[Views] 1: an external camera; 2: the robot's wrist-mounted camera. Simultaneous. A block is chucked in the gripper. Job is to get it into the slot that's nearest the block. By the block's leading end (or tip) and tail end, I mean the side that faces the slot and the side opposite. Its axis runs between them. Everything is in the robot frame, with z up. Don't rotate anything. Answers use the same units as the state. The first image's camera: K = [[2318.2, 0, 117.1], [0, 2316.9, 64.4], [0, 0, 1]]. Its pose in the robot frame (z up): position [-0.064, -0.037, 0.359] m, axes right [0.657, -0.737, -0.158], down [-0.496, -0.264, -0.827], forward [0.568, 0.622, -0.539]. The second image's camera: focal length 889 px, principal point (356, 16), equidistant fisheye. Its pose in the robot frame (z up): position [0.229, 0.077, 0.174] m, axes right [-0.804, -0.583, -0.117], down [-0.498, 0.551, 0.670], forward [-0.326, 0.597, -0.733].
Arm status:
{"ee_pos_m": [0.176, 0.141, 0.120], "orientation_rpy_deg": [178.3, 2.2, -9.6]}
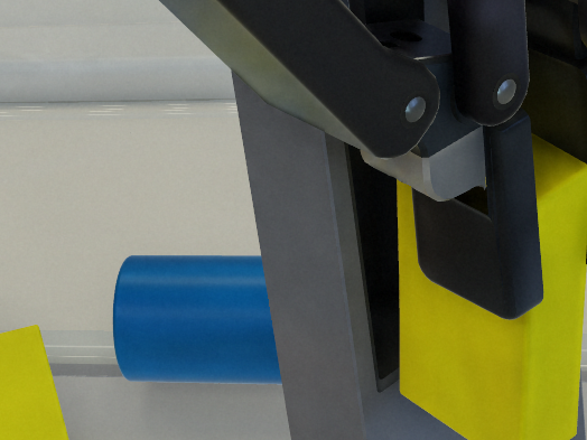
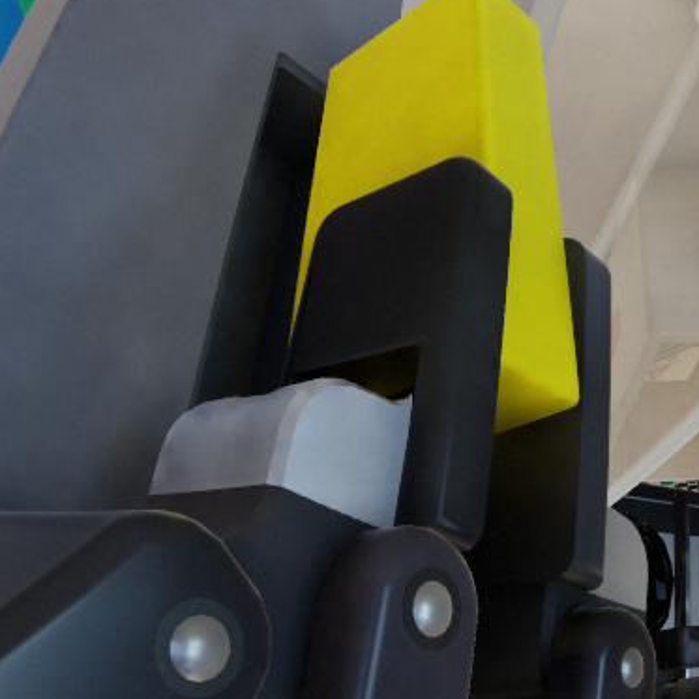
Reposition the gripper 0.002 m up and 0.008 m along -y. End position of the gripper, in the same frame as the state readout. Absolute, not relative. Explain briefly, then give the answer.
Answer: Now at [0.176, 0.141, 0.120]
Move by [0.000, -0.008, 0.002]
x: 0.176 + 0.000 = 0.176
y: 0.141 - 0.008 = 0.133
z: 0.120 + 0.002 = 0.122
Answer: [0.176, 0.133, 0.122]

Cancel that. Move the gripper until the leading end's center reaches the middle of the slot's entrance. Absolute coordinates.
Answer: [0.179, 0.149, 0.122]
